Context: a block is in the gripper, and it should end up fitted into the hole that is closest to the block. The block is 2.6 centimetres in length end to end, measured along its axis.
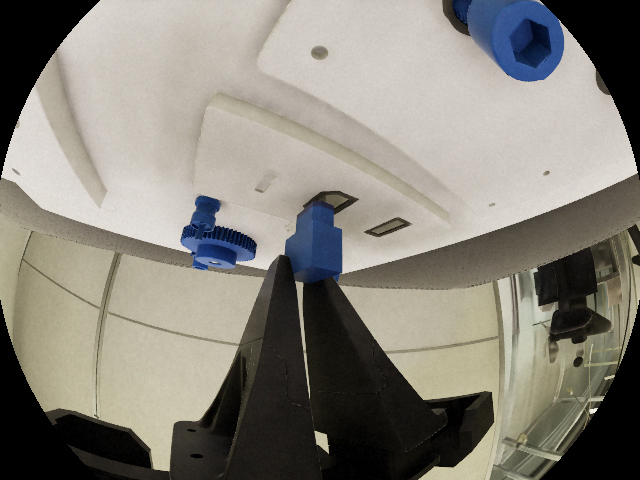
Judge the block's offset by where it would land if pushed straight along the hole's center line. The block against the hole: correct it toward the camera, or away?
away

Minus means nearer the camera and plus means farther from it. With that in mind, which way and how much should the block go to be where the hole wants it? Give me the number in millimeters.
+2.7 mm

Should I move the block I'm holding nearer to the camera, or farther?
I should move it farther.

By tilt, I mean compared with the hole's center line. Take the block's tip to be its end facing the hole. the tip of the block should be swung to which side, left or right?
right

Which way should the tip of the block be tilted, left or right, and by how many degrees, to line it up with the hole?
Right, 2 degrees

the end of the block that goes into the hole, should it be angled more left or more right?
right

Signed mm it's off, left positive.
5.5 mm

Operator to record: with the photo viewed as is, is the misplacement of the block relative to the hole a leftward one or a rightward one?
Leftward

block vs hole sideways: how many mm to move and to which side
5.5 mm, right

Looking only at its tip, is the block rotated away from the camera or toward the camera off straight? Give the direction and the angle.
Away from the camera, 3°

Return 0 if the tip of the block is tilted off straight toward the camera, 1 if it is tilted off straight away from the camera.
1
